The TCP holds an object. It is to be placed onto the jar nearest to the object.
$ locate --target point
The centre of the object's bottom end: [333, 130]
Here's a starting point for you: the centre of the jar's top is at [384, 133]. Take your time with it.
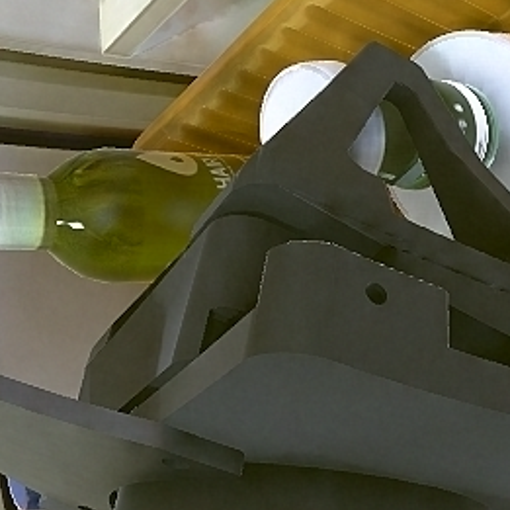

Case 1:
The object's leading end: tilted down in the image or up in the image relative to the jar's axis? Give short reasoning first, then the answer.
Leading end at [333, 130]
10 mm back along its center line: [300, 133]
If it were straight, that would be at [299, 127]
The difference has a component of 6.1 px down in the image
At about 4.54 px/mm, that's 6.1 / 4.54 = 1.3 mm
Its back end leans asin(1.3 / 10) = 7° that way, so its leading end points up in the image
=> Up

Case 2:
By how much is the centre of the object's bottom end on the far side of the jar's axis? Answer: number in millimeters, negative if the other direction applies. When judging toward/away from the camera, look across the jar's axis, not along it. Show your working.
Leading end at [333, 130], jar at [384, 133]
Gap along the axis ≈ 18.1 mm
Pushed straight on, it lands at [389, 133]
Its miss has a component of 4.8 px towards the camera
Scale that way ≈ 2.92 px/mm
Offset = 4.8 / 2.92 = 1.6 mm
=> -1.6

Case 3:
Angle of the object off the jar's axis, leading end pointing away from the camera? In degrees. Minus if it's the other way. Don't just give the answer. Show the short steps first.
If it were straight, the object would be seen about 48° from end-on
It's seen about 46° from end-on
Its back end leans 48 - 46 = 2° towards the camera, so its leading end points away from the camera
=> 2
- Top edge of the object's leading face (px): [331, 60]
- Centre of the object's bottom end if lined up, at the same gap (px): [329, 129]
